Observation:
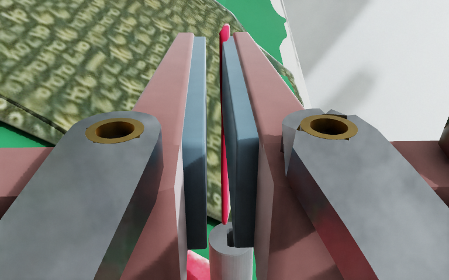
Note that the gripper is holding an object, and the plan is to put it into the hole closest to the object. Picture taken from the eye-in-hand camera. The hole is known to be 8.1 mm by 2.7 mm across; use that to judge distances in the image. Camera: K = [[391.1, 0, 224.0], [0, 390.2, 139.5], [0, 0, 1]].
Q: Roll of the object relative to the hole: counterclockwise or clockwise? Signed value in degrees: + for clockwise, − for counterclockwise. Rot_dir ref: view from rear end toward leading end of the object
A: 12
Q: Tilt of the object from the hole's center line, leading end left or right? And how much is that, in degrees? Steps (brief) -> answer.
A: Leading end at (225,219)
50 mm back along its center line: (226,71)
If it were straight, that would be at (223,78)
The difference has a component of 2.1 px right
At about 3.75 px/mm, that's 2.1 / 3.75 = 0.6 mm
Its rear end leans asin(0.6 / 50) = 1° that way, so its leading end points left
Answer: left, 1°
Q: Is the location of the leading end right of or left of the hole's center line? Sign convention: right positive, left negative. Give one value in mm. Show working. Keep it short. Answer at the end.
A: Leading end at (225,219), hole at (230,237)
Gap along the axis ≈ 3.3 mm
Pushed straight in, it lands at (225,227)
Its miss has a component of 5.2 px left
Scale that way ≈ 3.05 px/mm
Offset = 5.2 / 3.05 = 1.7 mm
Answer: -1.7
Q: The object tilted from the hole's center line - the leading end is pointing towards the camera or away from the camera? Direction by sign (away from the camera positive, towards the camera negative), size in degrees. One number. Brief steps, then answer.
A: If it were straight, the object would be seen about 46° from end-on
It's seen about 53° from end-on
Its rear end leans 53 - 46 = 7° away from the camera, so its leading end points towards the camera
Answer: -7
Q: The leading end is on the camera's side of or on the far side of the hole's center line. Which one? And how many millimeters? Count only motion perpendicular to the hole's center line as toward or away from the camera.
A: far side, 4.6 mm
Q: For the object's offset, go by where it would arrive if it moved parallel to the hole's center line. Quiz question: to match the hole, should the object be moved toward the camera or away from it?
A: Toward it
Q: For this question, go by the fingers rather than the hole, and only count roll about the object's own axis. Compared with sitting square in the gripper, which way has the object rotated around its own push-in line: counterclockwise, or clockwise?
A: It has rotated clockwise, by 13 degrees.
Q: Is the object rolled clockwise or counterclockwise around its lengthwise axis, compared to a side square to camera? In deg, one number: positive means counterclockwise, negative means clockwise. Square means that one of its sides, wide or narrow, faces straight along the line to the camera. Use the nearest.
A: -10
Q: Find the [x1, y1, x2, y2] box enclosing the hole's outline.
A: [226, 228, 235, 246]
